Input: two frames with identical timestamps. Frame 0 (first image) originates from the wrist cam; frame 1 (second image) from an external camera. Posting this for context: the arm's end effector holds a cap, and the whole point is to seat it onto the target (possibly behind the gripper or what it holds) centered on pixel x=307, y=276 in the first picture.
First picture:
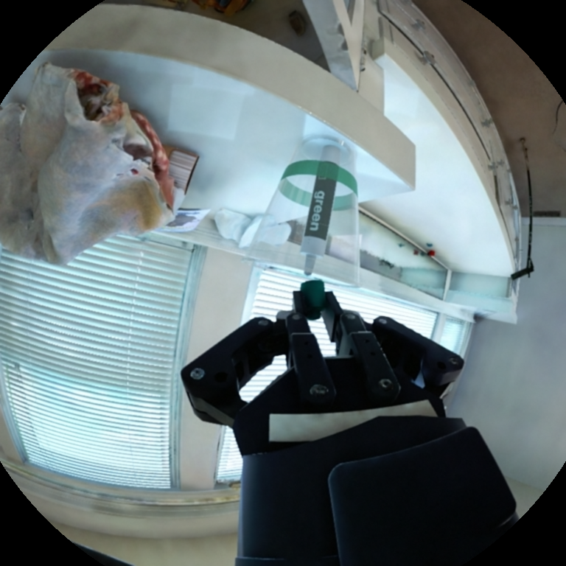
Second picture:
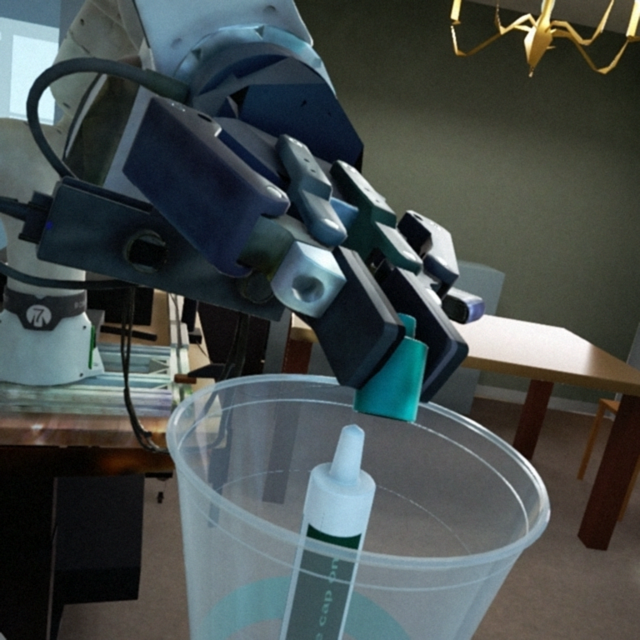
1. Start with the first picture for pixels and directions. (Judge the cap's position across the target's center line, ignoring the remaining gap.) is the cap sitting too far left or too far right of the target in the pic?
too far right

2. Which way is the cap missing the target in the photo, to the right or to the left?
It's missing it to the right.

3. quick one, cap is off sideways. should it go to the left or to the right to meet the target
to the left

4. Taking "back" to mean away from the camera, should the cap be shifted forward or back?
forward

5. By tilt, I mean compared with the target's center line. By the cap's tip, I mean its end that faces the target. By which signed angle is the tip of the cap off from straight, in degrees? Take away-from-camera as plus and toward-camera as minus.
+19°

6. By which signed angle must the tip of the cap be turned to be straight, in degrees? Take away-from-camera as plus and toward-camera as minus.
-19°

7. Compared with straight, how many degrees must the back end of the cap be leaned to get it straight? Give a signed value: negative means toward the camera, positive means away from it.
+19°

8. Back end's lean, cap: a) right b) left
a
